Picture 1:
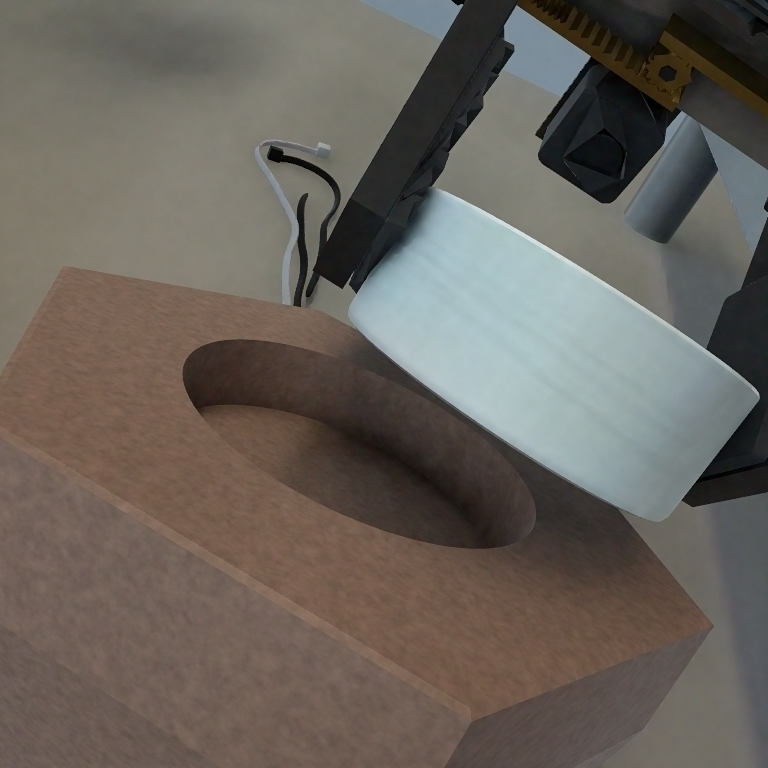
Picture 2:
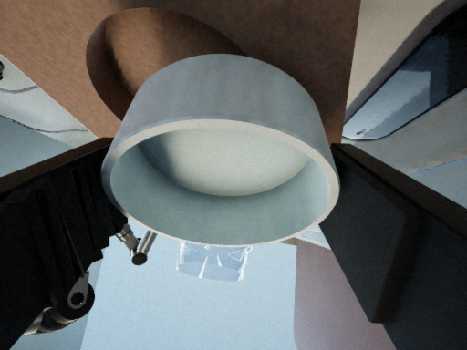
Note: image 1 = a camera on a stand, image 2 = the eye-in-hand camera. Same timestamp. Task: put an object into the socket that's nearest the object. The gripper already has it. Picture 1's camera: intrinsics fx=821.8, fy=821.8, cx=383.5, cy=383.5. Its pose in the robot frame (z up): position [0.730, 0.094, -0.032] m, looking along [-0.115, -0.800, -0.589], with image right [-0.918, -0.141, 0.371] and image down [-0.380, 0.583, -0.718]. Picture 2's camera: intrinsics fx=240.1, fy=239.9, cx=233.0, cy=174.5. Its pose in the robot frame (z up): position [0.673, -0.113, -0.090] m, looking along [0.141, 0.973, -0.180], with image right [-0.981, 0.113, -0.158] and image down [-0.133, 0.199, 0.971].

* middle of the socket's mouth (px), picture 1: (365, 430)
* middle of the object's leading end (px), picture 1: (500, 413)
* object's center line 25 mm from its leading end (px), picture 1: (576, 299)
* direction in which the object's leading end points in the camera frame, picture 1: [-0.53, 0.83, 0.16]
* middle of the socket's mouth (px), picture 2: (180, 104)
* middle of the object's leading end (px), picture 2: (225, 142)
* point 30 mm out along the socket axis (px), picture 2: (156, 167)
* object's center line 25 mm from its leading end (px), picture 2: (220, 199)
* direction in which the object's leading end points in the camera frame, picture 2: [0.04, -0.79, 0.61]
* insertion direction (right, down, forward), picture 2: [0.17, -0.86, 0.48]
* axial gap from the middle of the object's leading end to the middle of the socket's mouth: 14 mm
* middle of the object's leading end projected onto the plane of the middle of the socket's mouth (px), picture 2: (232, 114)
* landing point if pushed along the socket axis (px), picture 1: (466, 477)
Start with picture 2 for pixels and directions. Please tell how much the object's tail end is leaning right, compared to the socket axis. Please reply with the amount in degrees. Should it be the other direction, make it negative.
5
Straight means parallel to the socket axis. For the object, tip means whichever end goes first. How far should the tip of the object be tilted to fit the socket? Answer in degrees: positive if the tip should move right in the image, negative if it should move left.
+5°
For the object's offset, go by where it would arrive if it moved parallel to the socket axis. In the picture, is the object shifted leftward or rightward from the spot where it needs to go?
It's shifted rightward.
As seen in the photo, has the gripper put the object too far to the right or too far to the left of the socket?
It has put it too far to the right.
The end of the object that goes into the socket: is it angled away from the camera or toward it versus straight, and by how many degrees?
Away from the camera, 10°
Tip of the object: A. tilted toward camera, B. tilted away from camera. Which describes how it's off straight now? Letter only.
B
